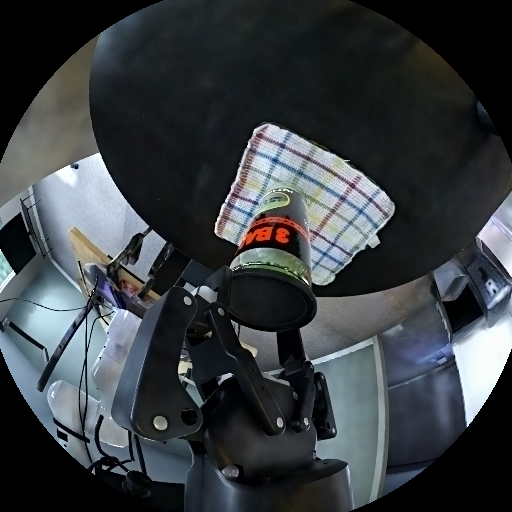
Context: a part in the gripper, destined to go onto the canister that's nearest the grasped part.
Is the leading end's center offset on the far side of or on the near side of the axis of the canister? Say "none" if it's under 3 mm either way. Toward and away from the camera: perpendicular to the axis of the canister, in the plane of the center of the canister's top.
none
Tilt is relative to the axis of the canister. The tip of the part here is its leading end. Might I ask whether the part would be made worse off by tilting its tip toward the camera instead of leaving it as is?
Yes
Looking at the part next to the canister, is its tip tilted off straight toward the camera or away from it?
Its tip is tilted off toward the camera.
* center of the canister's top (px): (265, 299)
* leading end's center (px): (264, 303)
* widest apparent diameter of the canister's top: 93 px
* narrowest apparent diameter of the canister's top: 58 px
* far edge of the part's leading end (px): (259, 325)
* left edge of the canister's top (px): (220, 289)
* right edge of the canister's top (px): (311, 307)
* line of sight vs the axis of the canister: 52.3°
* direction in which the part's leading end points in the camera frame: [0.20, -0.66, 0.72]
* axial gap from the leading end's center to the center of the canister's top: 4.8 mm
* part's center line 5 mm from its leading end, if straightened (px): (263, 308)
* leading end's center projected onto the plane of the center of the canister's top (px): (265, 299)
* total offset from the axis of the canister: 0.3 mm
